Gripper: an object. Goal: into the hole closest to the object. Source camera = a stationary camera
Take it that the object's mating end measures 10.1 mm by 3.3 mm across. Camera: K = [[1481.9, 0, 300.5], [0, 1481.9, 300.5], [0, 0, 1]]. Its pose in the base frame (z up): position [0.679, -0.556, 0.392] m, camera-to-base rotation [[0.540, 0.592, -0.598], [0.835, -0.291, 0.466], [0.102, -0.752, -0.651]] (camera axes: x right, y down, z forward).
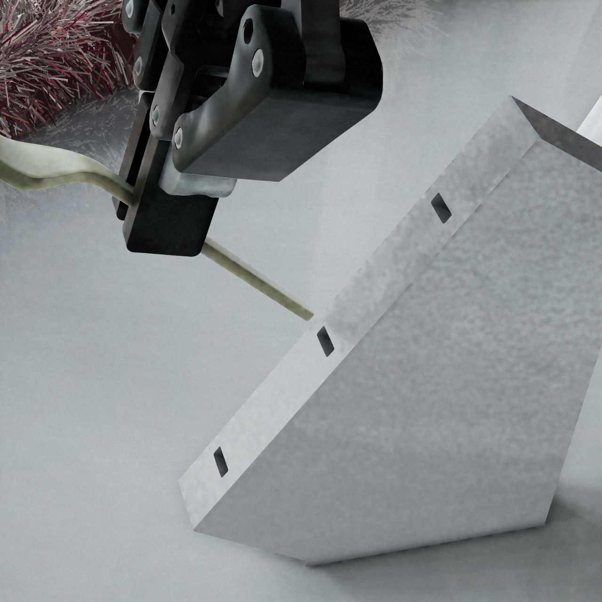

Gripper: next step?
Swing the object's rear end 9° down in the image and 5° farther from the camera, pivoting on its leading end. Roll it 11° clockwise, as seen from its rear end. Shift the object 6 mm down in the image and 2 mm closer to the camera. Then push it straight in.
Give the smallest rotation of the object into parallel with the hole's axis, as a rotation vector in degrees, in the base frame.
[10, -3, 0]
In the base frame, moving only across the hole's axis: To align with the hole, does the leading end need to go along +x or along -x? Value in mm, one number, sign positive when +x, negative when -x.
4
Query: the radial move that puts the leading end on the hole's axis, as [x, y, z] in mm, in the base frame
[4.1, -3.7, -3.8]
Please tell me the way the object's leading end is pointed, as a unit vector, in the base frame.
[0.21, 0.71, -0.67]
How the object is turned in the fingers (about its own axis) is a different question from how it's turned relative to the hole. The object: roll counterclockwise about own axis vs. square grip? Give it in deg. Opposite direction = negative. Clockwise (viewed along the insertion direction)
12
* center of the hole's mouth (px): (325, 341)
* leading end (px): (305, 310)
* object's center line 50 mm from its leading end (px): (190, 235)
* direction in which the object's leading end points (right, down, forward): [0.64, 0.42, 0.64]
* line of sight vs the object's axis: 49°
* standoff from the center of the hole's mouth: 10 mm
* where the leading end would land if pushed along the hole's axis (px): (329, 320)
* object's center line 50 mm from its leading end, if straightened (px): (169, 257)
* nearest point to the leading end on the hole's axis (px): (300, 332)
